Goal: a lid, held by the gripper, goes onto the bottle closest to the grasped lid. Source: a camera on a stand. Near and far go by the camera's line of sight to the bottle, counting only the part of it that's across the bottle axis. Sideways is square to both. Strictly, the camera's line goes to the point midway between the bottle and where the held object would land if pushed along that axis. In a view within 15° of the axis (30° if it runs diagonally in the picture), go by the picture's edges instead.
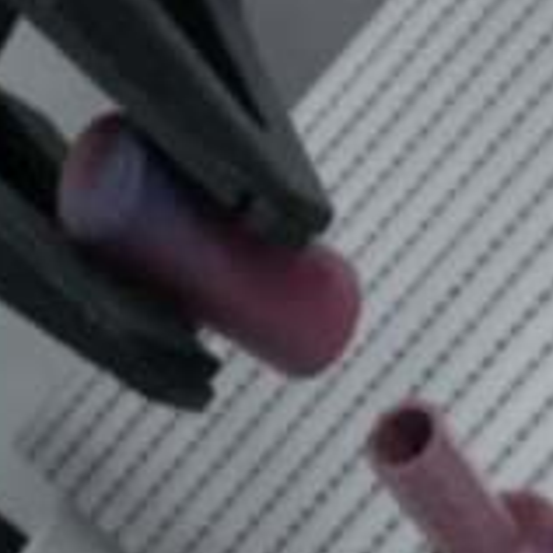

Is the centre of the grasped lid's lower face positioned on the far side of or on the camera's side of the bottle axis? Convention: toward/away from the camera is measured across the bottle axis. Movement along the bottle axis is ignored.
Camera's side

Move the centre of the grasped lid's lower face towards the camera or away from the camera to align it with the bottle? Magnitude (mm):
Away, 2.6 mm

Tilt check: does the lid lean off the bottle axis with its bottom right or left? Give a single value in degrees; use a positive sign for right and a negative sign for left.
17.3

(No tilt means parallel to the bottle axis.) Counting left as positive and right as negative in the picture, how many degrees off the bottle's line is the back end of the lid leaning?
17.3°

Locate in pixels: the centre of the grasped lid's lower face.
x=316, y=318

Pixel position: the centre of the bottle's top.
x=403, y=436

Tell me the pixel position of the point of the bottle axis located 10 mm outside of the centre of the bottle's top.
x=372, y=392

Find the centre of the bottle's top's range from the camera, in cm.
21.6 cm

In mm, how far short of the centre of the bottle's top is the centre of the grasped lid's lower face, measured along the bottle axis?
27.2 mm

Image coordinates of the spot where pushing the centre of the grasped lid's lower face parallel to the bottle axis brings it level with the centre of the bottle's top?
x=410, y=449

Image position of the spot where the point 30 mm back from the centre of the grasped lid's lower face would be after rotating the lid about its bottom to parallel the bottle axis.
x=179, y=127
